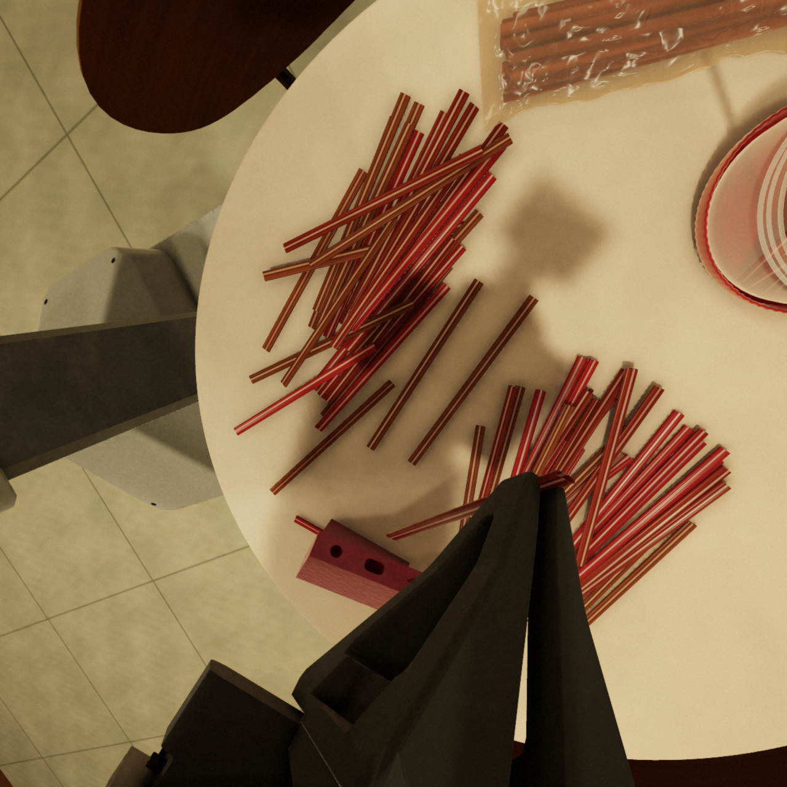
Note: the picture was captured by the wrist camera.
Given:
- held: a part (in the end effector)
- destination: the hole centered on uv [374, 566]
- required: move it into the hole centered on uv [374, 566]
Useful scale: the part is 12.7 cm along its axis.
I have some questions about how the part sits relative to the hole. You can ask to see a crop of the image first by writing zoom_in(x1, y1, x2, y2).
zoom_in(340, 500, 440, 600)
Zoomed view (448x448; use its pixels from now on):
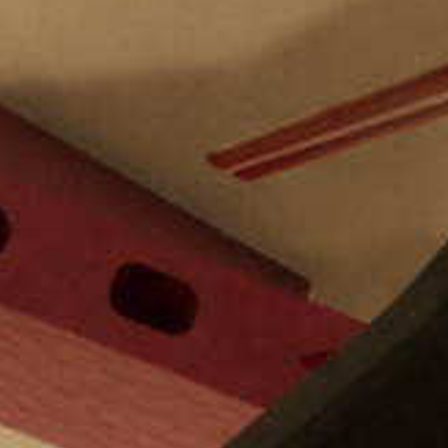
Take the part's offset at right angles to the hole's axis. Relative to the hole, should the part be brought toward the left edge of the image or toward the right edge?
It should be brought toward the left edge.
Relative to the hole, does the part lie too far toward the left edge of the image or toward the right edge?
It lies too far toward the right edge.
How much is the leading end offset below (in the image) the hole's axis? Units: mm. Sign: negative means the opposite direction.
-9.5
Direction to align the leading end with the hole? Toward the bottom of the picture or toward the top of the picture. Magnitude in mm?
down, 9.5 mm
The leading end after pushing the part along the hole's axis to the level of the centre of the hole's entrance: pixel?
[175, 217]
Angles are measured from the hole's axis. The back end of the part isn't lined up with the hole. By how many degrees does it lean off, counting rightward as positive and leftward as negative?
+3°
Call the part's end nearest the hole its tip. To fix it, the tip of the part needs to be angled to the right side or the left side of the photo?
It needs to be angled to the right side.
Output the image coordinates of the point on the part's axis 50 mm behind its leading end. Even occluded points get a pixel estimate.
[420, 99]
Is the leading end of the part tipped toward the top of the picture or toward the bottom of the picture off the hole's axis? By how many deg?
up, 8°
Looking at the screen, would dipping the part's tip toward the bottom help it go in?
Yes
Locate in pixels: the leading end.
[230, 165]
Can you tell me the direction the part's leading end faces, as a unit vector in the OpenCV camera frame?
[-0.34, 0.40, 0.85]
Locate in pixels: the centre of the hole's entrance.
[154, 299]
